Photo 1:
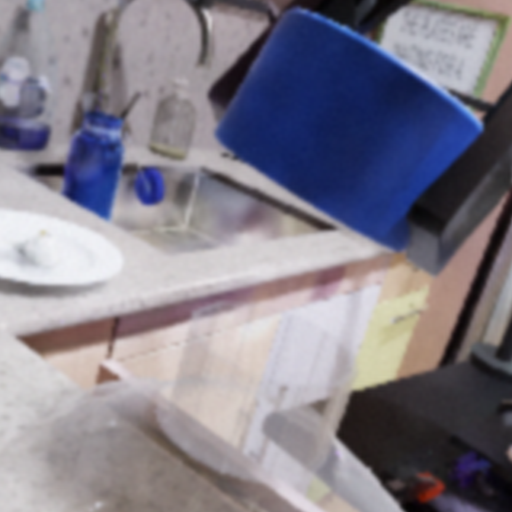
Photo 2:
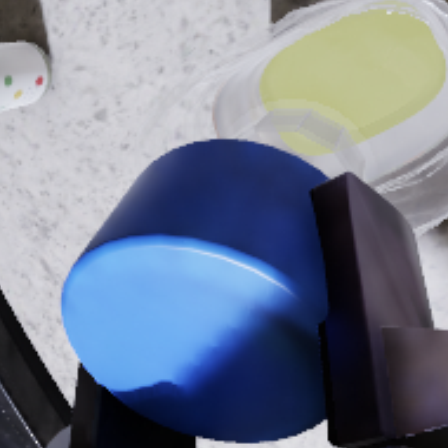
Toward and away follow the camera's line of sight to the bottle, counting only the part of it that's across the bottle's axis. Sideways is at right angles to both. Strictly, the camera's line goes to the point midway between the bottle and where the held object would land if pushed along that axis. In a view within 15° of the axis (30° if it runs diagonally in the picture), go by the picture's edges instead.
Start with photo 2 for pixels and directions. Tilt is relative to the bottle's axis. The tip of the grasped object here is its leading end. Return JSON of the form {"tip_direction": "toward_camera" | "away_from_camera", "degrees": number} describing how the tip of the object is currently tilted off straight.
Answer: {"tip_direction": "toward_camera", "degrees": 16}
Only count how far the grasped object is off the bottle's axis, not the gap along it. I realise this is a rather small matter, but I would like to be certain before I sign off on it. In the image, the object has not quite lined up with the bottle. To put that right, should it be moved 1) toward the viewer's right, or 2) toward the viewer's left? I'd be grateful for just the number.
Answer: 1
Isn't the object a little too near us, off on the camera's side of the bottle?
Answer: Yes
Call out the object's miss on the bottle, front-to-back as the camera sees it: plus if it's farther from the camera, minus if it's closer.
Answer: -3 mm
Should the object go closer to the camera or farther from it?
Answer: Farther
